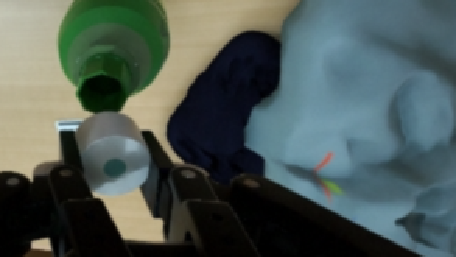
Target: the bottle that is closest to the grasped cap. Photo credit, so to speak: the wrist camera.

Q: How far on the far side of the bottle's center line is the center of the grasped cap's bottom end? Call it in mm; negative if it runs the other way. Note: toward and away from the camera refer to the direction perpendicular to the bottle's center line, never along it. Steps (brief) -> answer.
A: Leading end at (106, 139), bottle at (101, 94)
Gap along the axis ≈ 15.8 mm
Pushed straight on, it lands at (109, 119)
Its miss has a component of 23.9 px away from the camera
Scale that way ≈ 1.77 px/mm
Offset = 23.9 / 1.77 = 13.5 mm
Answer: 13.5
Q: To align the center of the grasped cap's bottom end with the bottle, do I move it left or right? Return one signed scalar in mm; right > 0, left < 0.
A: -5.4
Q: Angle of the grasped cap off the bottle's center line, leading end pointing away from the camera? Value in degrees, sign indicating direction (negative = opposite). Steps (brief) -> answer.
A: Leading end at (106, 139)
20 mm back along its center line: (114, 167)
If it were straight, that would be at (102, 169)
The difference has a component of 3.6 px toward the camera
At about 1.87 px/mm, that's 3.6 / 1.87 = 1.9 mm
Its rear end leans asin(1.9 / 20) = 5° that way, so its leading end points away from the camera
Answer: 5
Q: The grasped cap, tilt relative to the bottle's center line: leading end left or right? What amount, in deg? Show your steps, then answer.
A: Leading end at (106, 139)
20 mm back along its center line: (114, 167)
If it were straight, that would be at (102, 169)
The difference has a component of 11.7 px right
At about 2.55 px/mm, that's 11.7 / 2.55 = 4.6 mm
Its rear end leans asin(4.6 / 20) = 13° that way, so its leading end points left
Answer: 13° left
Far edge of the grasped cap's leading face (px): (102, 166)
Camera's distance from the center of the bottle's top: 17.6 cm
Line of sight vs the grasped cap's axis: 35°
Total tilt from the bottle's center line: 14°
